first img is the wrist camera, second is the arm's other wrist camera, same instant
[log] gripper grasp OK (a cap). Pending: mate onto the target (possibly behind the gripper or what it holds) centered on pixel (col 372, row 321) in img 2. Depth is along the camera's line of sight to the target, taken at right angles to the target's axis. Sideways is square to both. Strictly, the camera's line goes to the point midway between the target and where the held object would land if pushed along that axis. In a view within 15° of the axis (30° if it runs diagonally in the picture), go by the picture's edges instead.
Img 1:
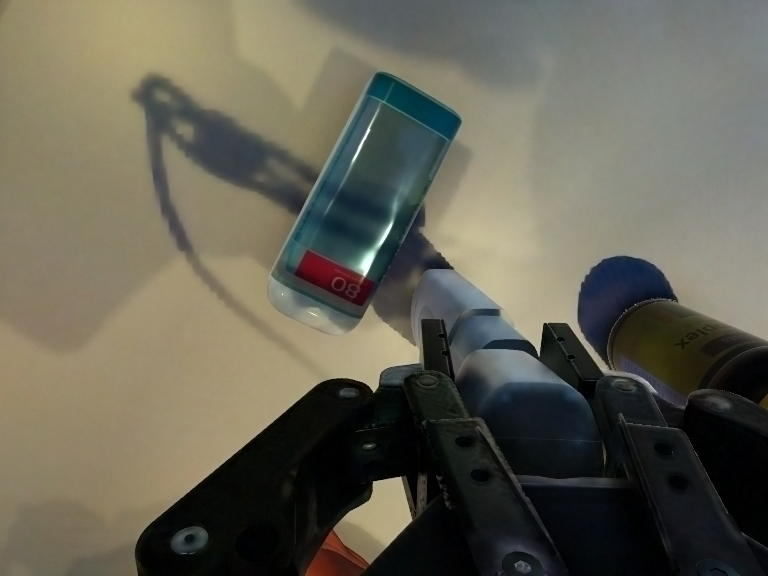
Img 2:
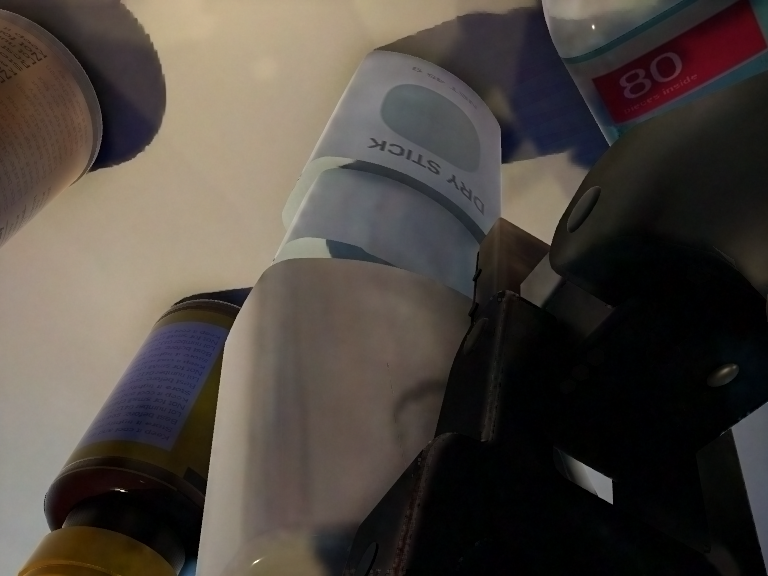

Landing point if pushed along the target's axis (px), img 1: (476, 395)
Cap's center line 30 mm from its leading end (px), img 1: (519, 463)
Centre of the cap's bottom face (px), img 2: (386, 363)

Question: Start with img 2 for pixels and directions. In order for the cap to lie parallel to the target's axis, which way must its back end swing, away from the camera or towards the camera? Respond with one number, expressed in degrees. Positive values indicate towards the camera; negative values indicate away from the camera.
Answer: -5

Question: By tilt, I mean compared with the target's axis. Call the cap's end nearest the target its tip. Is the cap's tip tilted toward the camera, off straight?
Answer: No.

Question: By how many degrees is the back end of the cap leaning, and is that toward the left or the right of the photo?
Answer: 13°, toward the right.
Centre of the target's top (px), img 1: (504, 396)
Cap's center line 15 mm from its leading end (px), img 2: (399, 435)
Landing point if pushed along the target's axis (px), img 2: (402, 285)
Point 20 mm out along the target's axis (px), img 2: (353, 399)
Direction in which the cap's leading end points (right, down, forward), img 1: [0.03, -0.05, 1.00]
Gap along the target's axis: 20.4 mm
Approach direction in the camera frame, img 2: [0.13, -0.56, 0.82]
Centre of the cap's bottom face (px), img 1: (496, 425)

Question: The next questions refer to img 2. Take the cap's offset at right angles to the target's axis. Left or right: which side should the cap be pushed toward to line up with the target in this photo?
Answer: left

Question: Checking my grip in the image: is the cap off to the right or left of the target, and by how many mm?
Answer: Right, 3.7 mm

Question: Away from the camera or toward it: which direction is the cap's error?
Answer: Toward the camera.
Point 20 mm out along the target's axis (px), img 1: (526, 425)

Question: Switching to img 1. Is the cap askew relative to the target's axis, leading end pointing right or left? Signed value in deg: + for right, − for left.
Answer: 0
